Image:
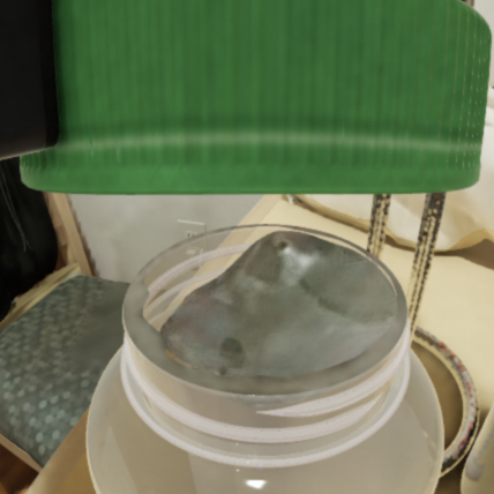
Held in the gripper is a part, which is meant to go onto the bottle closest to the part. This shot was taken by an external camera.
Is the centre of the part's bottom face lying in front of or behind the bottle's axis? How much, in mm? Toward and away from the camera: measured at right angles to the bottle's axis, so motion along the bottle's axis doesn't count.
4 mm in front

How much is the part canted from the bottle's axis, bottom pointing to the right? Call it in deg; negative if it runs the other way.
-1

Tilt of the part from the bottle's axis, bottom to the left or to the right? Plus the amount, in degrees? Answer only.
1 degree left

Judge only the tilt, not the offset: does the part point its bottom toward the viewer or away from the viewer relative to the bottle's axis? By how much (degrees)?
12 degrees toward

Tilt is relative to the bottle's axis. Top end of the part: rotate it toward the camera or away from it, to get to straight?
Toward

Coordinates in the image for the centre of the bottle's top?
x=265, y=289

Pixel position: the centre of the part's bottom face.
x=250, y=151

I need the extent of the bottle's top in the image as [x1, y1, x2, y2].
[121, 222, 409, 398]

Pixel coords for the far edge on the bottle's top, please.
x=262, y=223

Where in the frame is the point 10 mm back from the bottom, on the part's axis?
x=249, y=79

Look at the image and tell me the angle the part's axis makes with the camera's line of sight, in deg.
84

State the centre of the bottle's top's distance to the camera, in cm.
8.0 cm

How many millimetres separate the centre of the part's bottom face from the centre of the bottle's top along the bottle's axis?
26 mm

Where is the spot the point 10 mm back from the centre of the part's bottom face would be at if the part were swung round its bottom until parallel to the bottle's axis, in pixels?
x=247, y=80

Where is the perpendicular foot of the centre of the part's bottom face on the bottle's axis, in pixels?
x=263, y=143

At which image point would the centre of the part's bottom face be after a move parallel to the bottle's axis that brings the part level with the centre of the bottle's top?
x=254, y=302
